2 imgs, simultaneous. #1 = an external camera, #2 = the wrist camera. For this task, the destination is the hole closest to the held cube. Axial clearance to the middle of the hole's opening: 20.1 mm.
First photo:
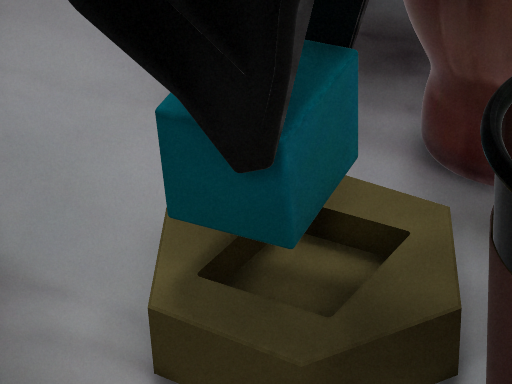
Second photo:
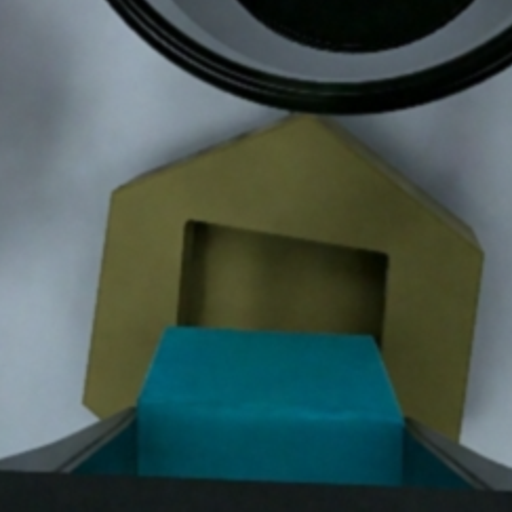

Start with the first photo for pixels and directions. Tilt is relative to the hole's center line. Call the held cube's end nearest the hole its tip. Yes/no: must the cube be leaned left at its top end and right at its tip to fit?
no

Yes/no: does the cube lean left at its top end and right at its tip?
yes

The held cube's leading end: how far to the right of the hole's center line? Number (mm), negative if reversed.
-11.3

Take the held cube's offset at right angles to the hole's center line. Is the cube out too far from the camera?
Yes

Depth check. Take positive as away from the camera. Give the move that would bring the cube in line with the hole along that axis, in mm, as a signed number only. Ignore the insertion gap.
-5.0

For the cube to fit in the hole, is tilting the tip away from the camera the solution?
No

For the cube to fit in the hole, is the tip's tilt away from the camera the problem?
Yes

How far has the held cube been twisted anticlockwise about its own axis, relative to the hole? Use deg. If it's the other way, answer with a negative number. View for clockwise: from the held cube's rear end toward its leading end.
+4
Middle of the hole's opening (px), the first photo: (305, 253)
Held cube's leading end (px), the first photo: (264, 188)
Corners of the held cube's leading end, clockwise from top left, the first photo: (242, 126), (360, 158), (289, 257), (166, 219)
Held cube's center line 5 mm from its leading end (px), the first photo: (263, 175)
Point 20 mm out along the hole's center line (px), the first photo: (304, 196)
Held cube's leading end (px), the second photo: (268, 426)
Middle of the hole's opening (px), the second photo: (278, 331)
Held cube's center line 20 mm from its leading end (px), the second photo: (271, 475)
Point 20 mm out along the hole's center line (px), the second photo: (267, 365)
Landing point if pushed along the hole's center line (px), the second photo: (279, 385)
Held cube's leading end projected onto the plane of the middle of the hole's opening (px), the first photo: (266, 244)
